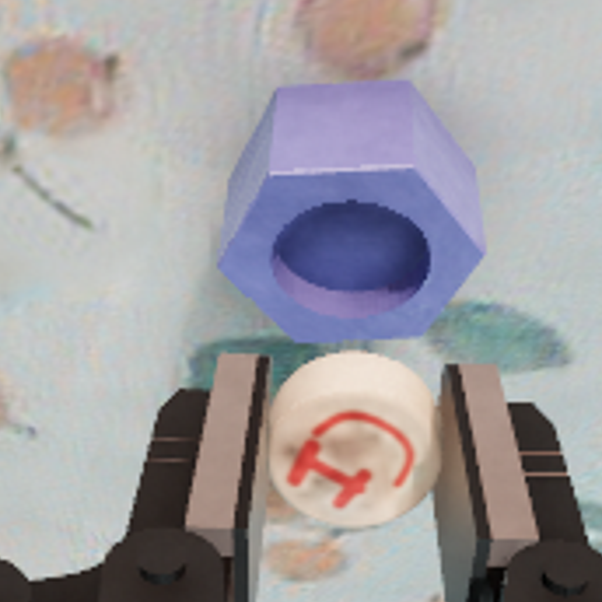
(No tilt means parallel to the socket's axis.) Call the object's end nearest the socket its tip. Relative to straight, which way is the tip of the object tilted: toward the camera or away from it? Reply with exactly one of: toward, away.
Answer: away

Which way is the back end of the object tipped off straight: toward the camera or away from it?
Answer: The back end is tipped toward the camera.

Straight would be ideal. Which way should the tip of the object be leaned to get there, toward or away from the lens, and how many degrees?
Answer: Toward the lens, 18°
